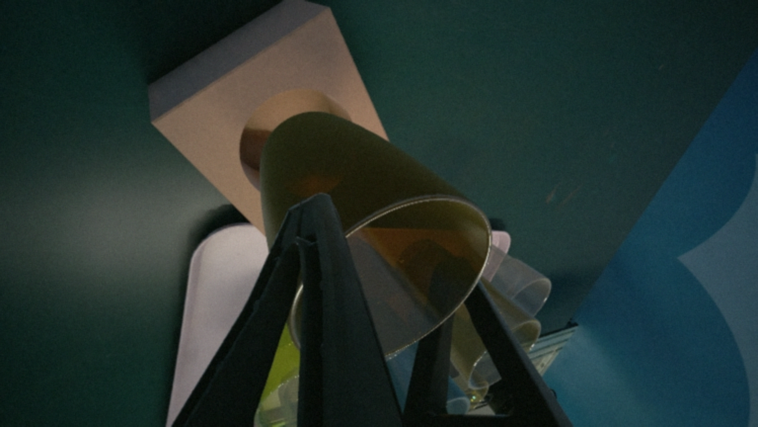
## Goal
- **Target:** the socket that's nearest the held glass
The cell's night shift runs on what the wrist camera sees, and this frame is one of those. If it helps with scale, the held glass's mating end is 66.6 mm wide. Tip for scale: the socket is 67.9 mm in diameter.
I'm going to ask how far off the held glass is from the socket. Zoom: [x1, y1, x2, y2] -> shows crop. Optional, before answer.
[120, 0, 510, 390]
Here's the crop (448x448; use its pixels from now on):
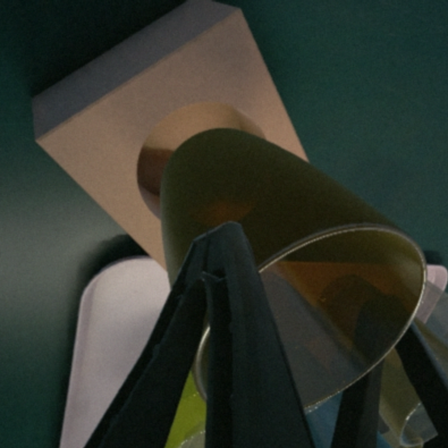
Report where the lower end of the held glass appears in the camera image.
(218, 181)
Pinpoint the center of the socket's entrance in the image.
(208, 172)
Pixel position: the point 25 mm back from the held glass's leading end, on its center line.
(237, 208)
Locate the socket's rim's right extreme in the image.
(270, 158)
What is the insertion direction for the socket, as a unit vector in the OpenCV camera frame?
[-0.48, -0.51, 0.71]
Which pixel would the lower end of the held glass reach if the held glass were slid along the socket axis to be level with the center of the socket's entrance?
(205, 166)
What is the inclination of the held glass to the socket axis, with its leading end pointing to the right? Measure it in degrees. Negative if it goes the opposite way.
3
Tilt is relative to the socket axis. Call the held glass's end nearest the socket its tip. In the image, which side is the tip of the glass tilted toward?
Right
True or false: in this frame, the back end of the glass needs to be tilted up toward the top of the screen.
True
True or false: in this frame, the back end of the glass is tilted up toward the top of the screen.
False
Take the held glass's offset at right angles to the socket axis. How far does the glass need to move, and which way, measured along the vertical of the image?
3.1 mm toward the bottom
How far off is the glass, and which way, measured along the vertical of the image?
3.1 mm toward the top
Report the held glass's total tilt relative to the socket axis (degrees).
4°
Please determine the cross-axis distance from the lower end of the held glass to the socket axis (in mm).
3.2 mm
